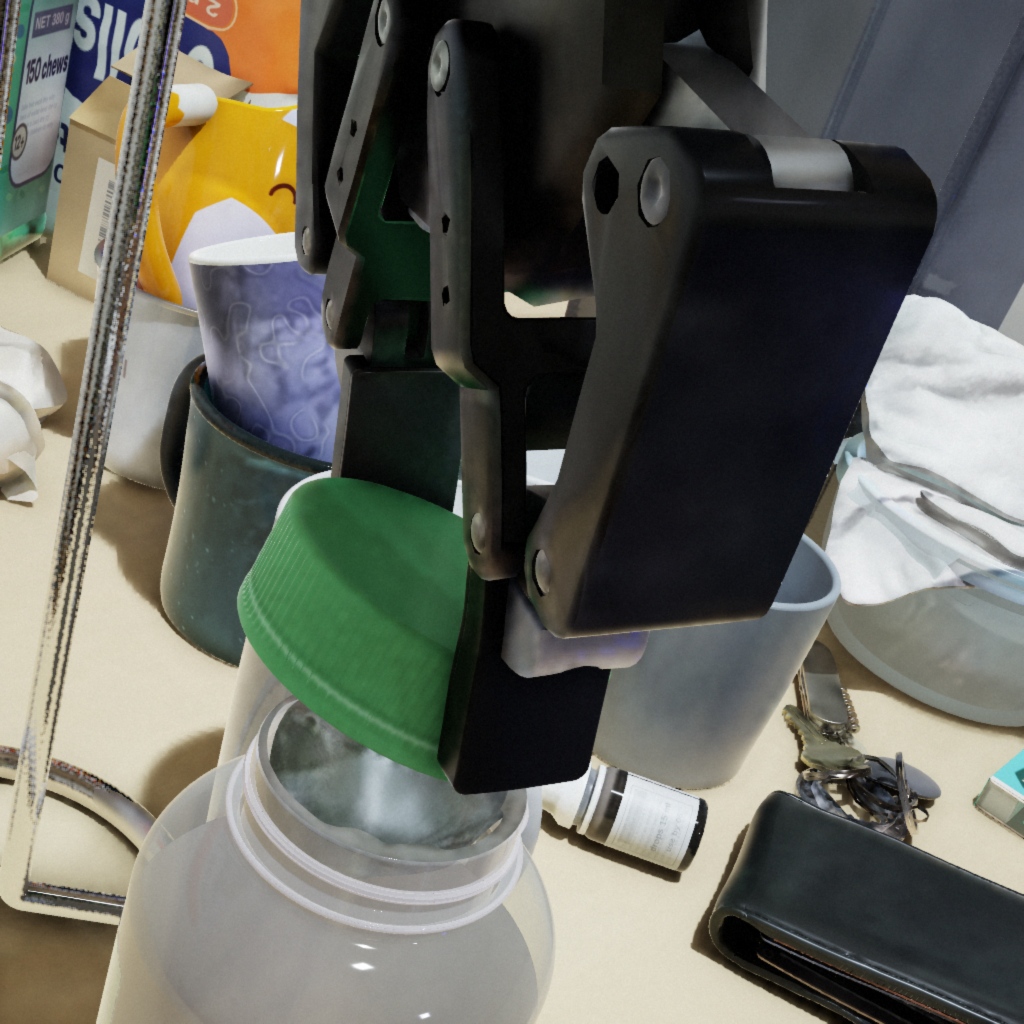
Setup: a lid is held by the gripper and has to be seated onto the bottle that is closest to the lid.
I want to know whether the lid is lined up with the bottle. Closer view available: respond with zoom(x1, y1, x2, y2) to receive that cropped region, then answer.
zoom(90, 410, 660, 980)
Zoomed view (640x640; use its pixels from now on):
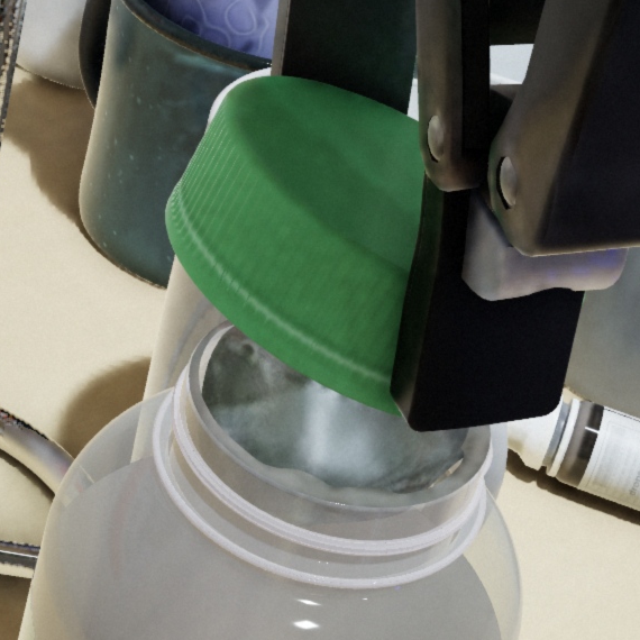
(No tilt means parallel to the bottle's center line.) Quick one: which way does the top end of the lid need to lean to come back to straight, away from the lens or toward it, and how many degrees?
Toward the lens, 8°
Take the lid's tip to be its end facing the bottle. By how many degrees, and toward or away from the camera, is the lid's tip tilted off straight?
8 degrees, toward the camera.
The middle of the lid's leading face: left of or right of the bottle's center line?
left
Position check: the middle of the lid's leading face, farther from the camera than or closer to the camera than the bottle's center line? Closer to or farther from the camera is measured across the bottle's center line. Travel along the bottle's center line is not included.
closer
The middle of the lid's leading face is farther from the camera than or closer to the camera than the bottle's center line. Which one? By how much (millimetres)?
closer, 6.6 mm
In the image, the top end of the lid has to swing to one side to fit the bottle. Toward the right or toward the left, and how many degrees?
Toward the left, 12°
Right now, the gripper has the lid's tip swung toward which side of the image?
Left
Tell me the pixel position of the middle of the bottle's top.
[342, 398]
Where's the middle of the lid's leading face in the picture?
[349, 292]
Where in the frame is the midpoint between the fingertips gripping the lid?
[388, 294]
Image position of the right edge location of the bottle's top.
[492, 445]
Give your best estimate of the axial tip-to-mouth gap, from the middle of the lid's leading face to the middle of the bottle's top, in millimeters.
23.3 mm
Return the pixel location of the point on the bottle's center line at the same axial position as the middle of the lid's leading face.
[381, 277]
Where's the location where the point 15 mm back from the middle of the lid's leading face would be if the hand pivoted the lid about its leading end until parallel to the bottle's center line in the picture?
[376, 206]
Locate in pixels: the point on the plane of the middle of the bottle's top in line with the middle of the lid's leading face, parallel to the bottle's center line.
[310, 416]
